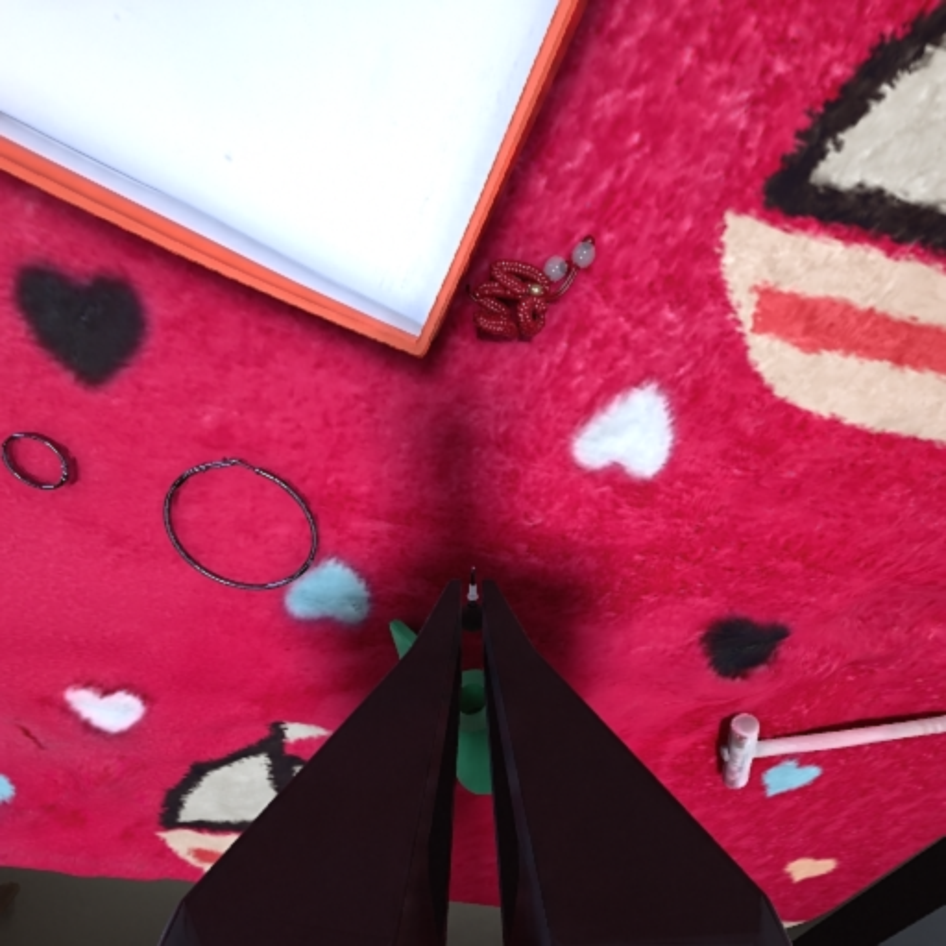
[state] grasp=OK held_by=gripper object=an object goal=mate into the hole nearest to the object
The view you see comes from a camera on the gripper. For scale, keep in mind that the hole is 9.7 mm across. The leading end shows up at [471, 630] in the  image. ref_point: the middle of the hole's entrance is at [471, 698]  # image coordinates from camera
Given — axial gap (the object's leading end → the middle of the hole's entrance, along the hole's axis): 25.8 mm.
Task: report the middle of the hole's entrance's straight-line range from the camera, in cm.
13.3 cm

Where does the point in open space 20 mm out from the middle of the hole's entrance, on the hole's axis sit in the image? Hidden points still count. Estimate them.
[460, 649]

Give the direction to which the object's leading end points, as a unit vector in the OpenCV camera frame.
[-0.02, 0.99, 0.15]

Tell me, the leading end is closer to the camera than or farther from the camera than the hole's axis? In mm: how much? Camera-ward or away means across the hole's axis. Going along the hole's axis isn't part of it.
0.0 mm

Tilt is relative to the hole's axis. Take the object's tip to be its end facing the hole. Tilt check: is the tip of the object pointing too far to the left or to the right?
left

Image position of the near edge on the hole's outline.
[474, 713]

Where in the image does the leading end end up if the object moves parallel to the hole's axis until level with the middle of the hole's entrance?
[484, 694]

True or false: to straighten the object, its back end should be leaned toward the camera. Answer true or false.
true

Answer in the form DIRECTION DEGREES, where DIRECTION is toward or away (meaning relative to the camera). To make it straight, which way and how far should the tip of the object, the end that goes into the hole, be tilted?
away 13

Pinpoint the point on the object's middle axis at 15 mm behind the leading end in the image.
[473, 577]
